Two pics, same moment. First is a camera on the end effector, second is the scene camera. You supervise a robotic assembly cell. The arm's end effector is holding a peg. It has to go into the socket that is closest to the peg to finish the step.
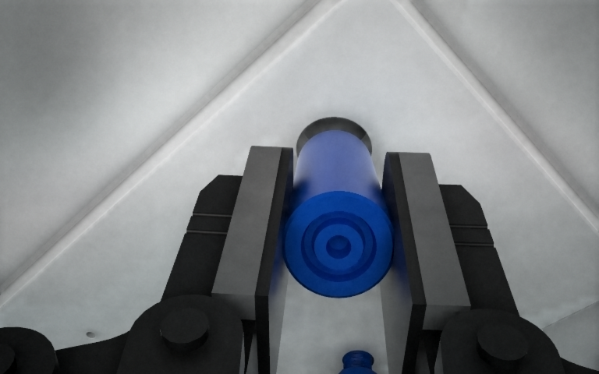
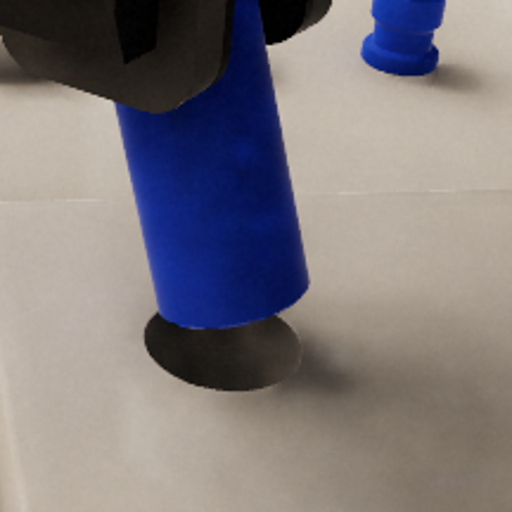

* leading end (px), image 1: (334, 166)
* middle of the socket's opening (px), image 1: (334, 150)
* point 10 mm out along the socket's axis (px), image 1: (333, 175)
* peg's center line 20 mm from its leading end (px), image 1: (335, 191)
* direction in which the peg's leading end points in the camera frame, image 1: [0.04, -0.27, 0.96]
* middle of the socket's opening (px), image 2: (223, 341)
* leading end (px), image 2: (234, 297)
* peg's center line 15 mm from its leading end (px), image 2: (207, 163)
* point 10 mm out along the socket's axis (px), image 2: (233, 261)
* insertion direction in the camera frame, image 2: [-0.10, 0.91, 0.41]
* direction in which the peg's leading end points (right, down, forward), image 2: [0.19, 0.96, 0.22]
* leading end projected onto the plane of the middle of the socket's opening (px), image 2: (228, 342)
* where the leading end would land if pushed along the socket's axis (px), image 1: (334, 152)
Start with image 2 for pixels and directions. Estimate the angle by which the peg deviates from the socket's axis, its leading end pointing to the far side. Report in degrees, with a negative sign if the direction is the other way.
-9.8
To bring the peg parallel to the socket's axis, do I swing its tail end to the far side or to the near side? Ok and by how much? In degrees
9.8° to the near side
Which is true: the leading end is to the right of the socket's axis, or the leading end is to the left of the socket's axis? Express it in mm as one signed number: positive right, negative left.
1
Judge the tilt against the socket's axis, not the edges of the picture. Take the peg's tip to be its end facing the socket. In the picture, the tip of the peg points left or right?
right
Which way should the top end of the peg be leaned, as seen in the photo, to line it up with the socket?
Right
